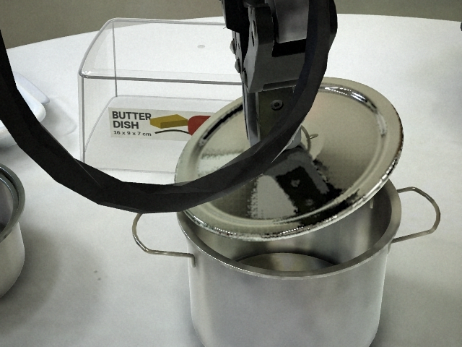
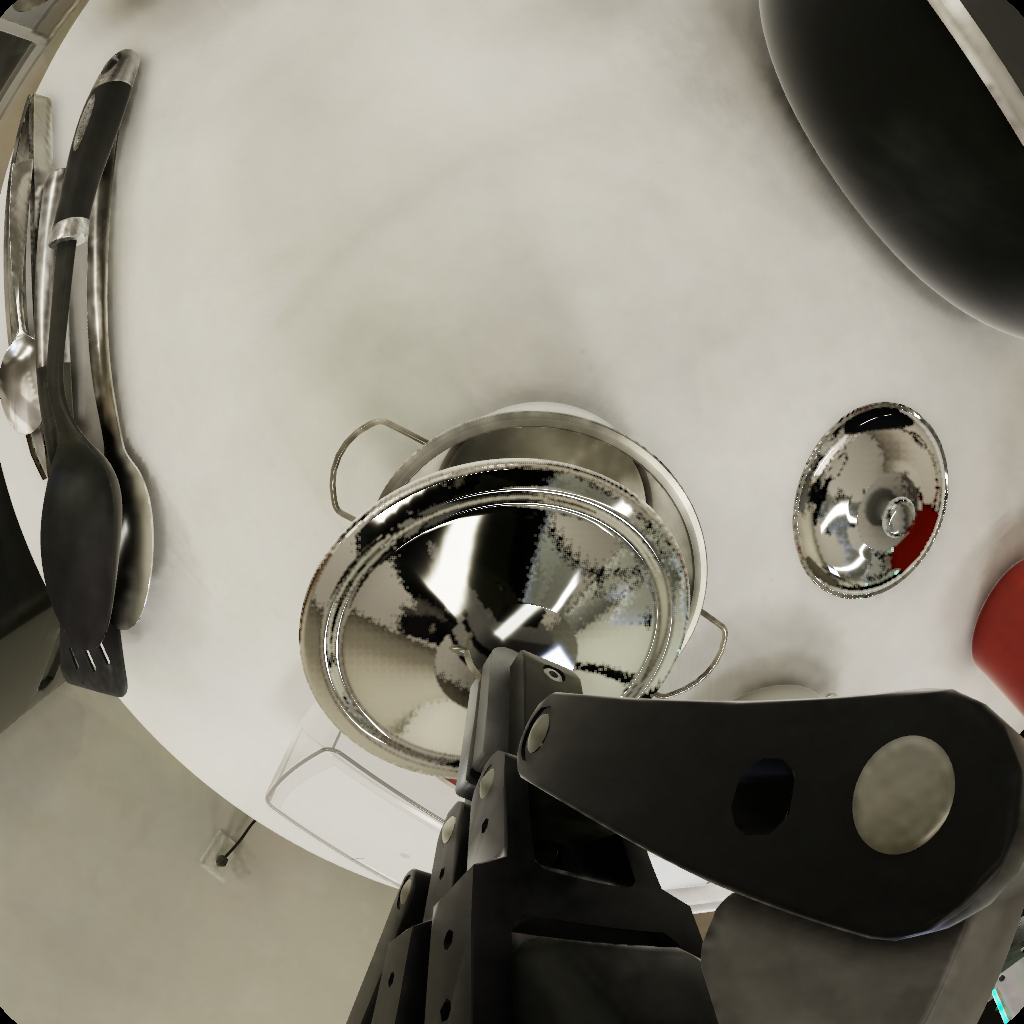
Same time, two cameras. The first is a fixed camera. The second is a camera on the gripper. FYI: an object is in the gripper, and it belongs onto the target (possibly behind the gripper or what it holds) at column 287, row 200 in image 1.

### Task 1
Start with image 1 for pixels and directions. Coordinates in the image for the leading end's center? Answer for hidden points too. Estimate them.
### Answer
(285, 153)
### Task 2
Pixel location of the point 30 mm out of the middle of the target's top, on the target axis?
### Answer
(289, 142)
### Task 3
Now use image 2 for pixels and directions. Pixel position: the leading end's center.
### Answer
(505, 653)
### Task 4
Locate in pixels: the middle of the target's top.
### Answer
(532, 591)
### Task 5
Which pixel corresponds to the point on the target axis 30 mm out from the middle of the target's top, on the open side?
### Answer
(524, 654)
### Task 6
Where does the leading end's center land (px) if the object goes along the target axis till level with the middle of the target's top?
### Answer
(511, 619)
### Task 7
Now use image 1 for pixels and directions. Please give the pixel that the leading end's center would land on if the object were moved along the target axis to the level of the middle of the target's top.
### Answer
(284, 185)
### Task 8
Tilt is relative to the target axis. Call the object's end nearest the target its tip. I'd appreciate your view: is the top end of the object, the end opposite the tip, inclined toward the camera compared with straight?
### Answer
Yes
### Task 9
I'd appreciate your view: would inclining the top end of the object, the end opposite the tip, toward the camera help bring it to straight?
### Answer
No
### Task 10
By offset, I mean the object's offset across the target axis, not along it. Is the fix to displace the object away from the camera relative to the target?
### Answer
No
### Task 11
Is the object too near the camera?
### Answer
No
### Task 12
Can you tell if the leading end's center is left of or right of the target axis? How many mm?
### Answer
Left, 1.5 mm
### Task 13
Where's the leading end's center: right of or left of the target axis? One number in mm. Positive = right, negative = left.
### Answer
-1.5
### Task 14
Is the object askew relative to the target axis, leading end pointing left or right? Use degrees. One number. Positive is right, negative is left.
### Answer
16
